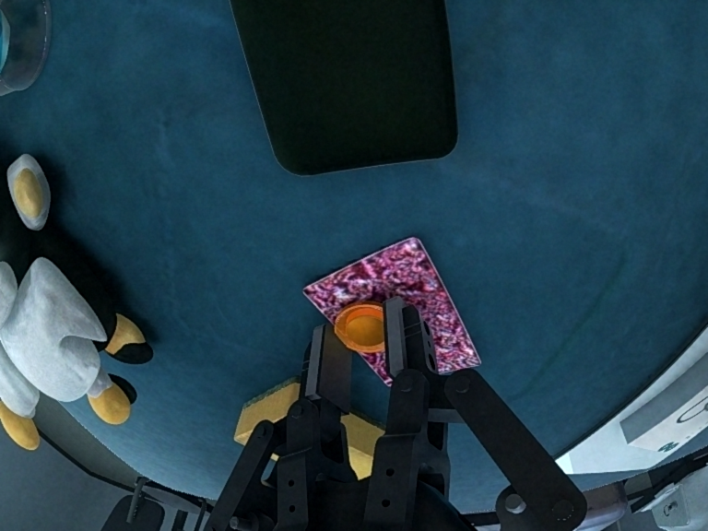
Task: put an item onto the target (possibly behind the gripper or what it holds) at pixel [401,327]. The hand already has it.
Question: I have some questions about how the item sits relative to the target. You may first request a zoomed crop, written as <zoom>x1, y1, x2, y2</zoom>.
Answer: <zoom>160, 100, 520, 460</zoom>
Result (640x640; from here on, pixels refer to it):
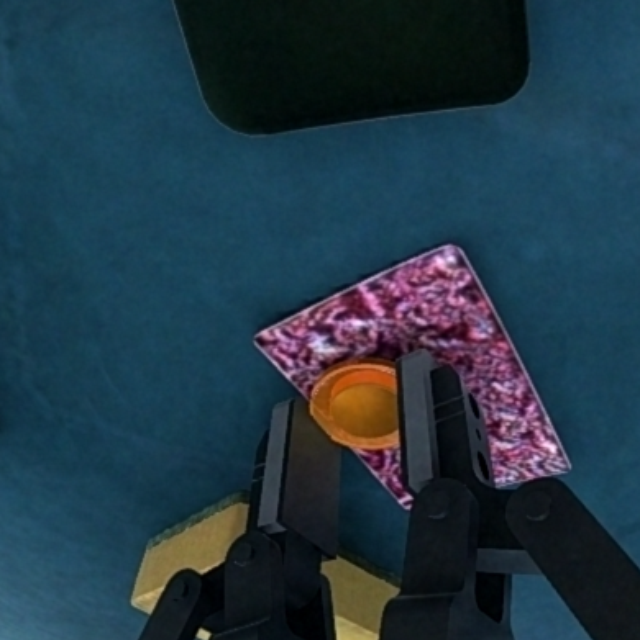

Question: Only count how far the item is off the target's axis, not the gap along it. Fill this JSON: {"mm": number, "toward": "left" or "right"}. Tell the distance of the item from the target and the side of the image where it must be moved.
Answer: {"mm": 15.5, "toward": "right"}
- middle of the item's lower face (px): (369, 398)

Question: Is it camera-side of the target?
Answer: Yes.

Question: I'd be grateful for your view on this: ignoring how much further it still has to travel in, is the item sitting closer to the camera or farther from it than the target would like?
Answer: closer
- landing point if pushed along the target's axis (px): (371, 377)
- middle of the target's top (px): (428, 404)
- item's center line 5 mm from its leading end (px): (368, 412)
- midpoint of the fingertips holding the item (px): (366, 418)
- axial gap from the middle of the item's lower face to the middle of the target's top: 7.7 mm
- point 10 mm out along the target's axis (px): (428, 431)
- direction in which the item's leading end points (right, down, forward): [0.08, -0.58, 0.81]
